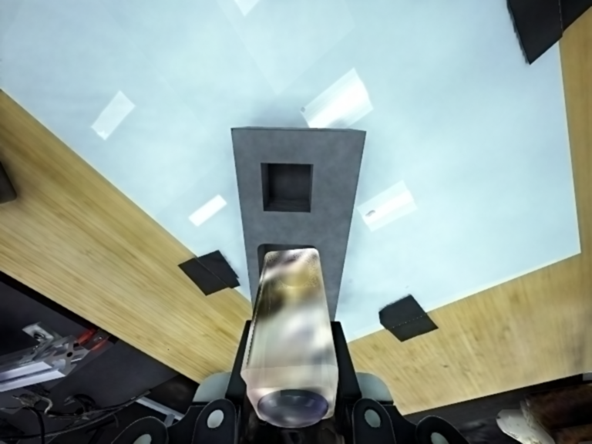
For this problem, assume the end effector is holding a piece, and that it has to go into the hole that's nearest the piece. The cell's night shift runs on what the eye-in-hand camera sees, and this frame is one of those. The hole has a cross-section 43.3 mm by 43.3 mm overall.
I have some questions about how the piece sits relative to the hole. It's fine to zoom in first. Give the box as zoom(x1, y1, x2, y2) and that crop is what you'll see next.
zoom(130, 154, 420, 444)
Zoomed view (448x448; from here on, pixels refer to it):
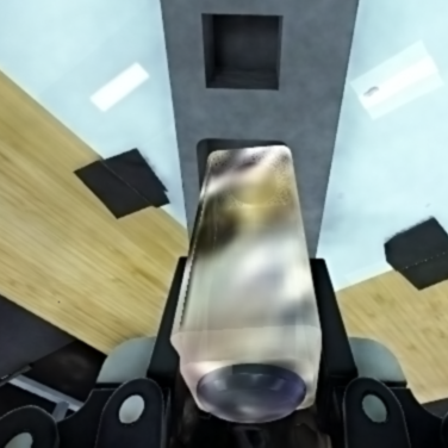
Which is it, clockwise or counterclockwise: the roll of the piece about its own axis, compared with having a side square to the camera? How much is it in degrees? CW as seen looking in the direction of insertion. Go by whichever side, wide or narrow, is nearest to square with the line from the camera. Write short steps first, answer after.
Across its leading end, its midline runs from (213, 181) to (292, 175)
Square to the camera, that would run from (213, 178) to (292, 178)
So it's rolled about 7° counterclockwise
So: counterclockwise, 7 degrees
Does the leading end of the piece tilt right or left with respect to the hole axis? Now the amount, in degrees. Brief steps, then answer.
Leading end at (252, 178)
50 mm back along its center line: (252, 281)
If it were straight, that would be at (247, 278)
The difference has a component of 4.5 px right
At about 2.97 px/mm, that's 4.5 / 2.97 = 1.5 mm
Its tail end leans asin(1.5 / 50) = 2° that way, so its leading end points left
So: left, 2 degrees
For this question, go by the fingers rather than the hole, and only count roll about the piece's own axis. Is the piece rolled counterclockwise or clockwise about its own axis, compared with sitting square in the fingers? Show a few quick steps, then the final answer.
Across its leading end, its midline runs from (213, 181) to (292, 175)
Square in the fingers, that would run from (213, 177) to (292, 179)
So it's rolled about 8° counterclockwise
So: counterclockwise
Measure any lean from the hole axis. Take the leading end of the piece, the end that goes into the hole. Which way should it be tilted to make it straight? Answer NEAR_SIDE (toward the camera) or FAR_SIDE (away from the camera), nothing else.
FAR_SIDE
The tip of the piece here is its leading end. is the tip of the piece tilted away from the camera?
no
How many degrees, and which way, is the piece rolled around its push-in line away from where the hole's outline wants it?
7° counterclockwise.
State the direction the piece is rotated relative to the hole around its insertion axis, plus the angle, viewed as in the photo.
counterclockwise, 7°
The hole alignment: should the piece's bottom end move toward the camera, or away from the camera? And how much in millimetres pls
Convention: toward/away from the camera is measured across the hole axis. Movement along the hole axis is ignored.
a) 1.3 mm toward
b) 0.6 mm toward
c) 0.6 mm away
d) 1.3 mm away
d
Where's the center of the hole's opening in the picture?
(242, 176)
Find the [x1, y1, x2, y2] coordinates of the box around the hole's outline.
[195, 138, 289, 209]
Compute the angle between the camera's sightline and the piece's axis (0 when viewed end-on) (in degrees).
43 degrees
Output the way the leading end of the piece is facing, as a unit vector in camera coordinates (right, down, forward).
[0.00, -0.49, 0.87]
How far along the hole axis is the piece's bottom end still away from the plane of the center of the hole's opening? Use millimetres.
2.5 mm
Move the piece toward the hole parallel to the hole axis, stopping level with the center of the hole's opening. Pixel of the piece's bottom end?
(253, 174)
